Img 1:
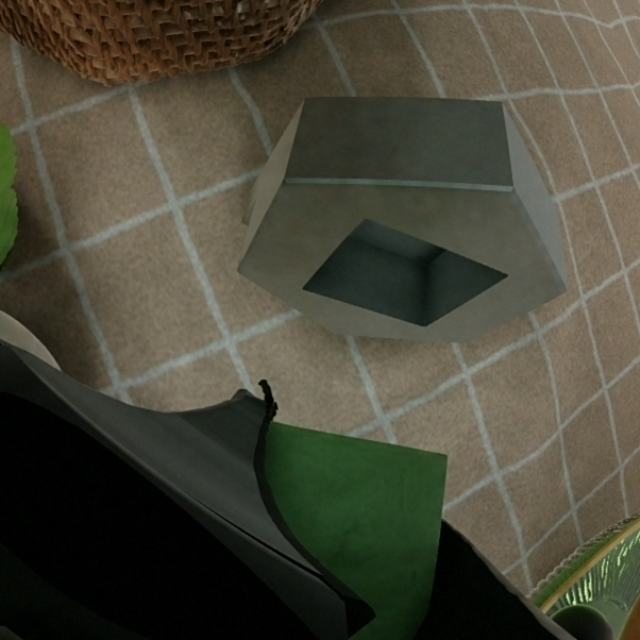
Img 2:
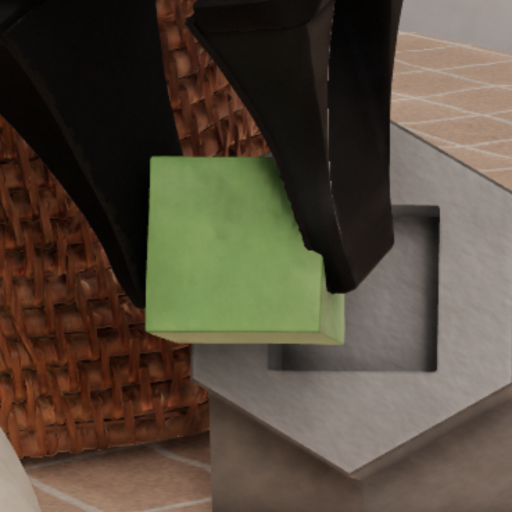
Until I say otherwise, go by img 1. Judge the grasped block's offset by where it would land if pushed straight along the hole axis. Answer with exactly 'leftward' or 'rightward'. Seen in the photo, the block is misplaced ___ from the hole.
leftward
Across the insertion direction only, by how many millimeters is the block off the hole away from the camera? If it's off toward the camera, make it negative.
-6.6 mm
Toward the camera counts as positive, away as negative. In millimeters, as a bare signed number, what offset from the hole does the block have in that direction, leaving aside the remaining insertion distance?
6.6
